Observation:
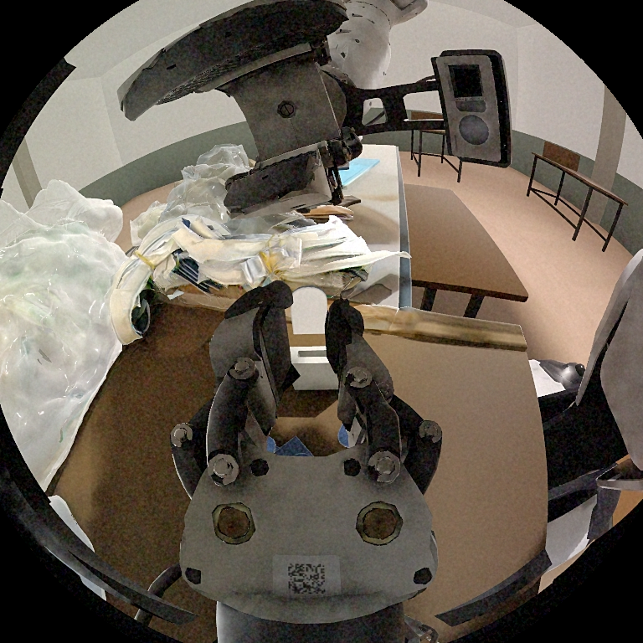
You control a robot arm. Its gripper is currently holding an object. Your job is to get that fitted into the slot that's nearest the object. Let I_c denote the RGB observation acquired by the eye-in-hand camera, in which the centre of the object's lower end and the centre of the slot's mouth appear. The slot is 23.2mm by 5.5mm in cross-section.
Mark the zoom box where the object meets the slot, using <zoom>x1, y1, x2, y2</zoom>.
<zoom>230, 280, 370, 420</zoom>
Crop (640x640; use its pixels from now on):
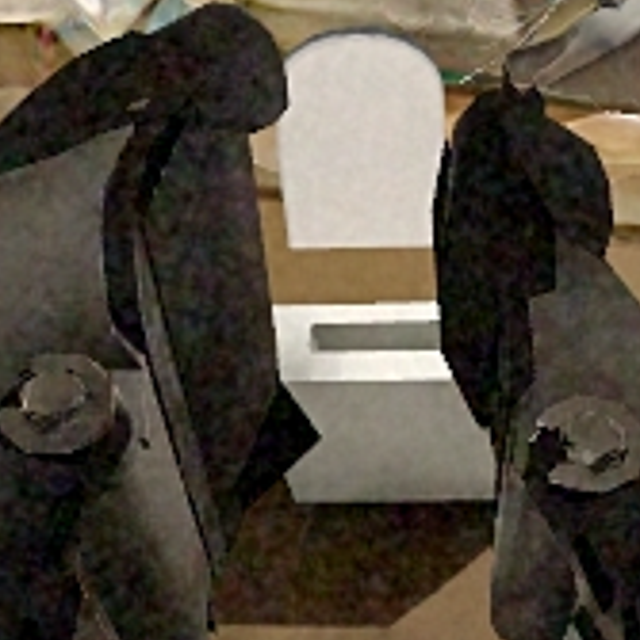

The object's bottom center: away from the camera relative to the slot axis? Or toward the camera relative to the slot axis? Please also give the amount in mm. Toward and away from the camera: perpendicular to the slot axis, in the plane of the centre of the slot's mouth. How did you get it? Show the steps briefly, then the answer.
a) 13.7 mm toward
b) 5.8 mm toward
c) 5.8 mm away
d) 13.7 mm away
Bottom at [367, 242], slot at [386, 336]
Gap along the axis ≈ 27.9 mm
Pushed straight in, it lands at [391, 368]
Its miss has a component of 32.1 px toward the camera
Scale that way ≈ 5.52 px/mm
Offset = 32.1 / 5.52 = 5.8 mm
Answer: b

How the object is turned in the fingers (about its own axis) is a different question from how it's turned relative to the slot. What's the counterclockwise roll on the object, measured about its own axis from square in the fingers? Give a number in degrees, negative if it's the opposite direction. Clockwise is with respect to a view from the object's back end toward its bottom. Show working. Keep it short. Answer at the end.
Across its bottom, its midline runs from [289, 244] to [444, 241]
Square in the fingers, that would run from [289, 243] to [444, 241]
So it's rolled about 0°
Answer: 0

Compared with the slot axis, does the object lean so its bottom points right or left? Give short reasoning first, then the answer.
Bottom at [367, 242]
30 mm back along its center line: [359, 79]
If it were straight, that would be at [333, 61]
The difference has a component of 21.9 px right
At about 9.4 px/mm, that's 21.9 / 9.4 = 2.3 mm
Its back end leans asin(2.3 / 30) = 4° that way, so its bottom points left
Answer: left

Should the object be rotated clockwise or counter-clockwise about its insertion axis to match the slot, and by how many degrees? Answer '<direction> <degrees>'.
clockwise 4

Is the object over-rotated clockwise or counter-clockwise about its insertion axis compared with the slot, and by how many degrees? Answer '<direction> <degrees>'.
counter-clockwise 4

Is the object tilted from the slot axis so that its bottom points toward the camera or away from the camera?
away

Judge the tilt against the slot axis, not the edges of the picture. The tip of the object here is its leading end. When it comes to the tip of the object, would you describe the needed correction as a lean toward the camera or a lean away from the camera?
Toward

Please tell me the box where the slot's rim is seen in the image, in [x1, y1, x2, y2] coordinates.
[307, 319, 465, 353]

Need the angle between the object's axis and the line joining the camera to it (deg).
35

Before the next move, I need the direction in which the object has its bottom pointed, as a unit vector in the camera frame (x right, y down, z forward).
[-0.01, 0.61, 0.79]

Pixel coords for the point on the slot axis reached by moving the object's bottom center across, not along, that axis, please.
[362, 209]

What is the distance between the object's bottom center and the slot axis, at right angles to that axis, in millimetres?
5.8
